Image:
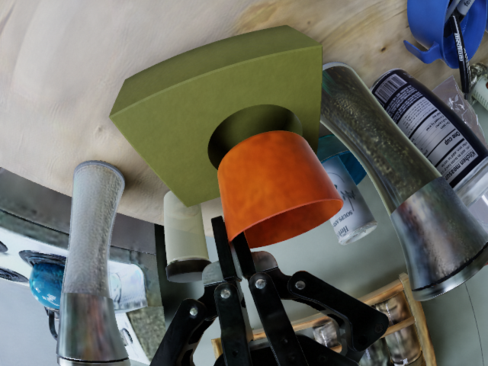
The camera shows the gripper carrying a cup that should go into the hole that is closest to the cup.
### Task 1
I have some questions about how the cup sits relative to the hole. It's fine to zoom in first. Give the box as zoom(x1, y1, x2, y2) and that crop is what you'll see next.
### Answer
zoom(140, 40, 380, 280)
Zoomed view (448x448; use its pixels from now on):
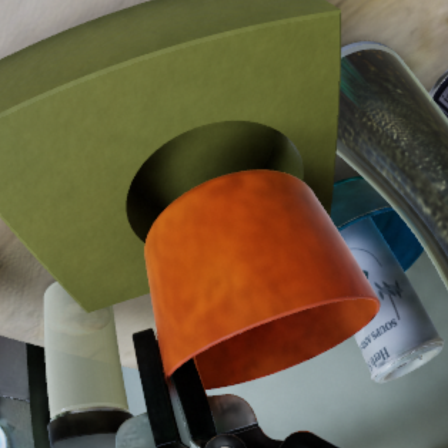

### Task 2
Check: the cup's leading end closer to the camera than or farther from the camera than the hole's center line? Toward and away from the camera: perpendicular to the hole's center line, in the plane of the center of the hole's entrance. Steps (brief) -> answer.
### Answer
Leading end at (229, 225), hole at (218, 198)
Gap along the axis ≈ 11.5 mm
Pushed straight in, it lands at (220, 204)
Its miss has a component of 6.2 px farther from the camera
Scale that way ≈ 1.73 px/mm
Offset = 6.2 / 1.73 = 3.6 mm
Answer: farther

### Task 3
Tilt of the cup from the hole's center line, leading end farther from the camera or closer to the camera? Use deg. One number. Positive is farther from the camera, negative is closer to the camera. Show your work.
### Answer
Leading end at (229, 225)
50 mm back along its center line: (277, 350)
If it were straight, that would be at (276, 345)
The difference has a component of 5.9 px farther from the camera
At about 1.05 px/mm, that's 5.9 / 1.05 = 5.6 mm
Its tail end leans asin(5.6 / 50) = 6° that way, so its leading end points closer to the camera
Answer: -6
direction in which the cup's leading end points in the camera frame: [-0.27, -0.84, 0.47]
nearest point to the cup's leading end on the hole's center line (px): (227, 219)
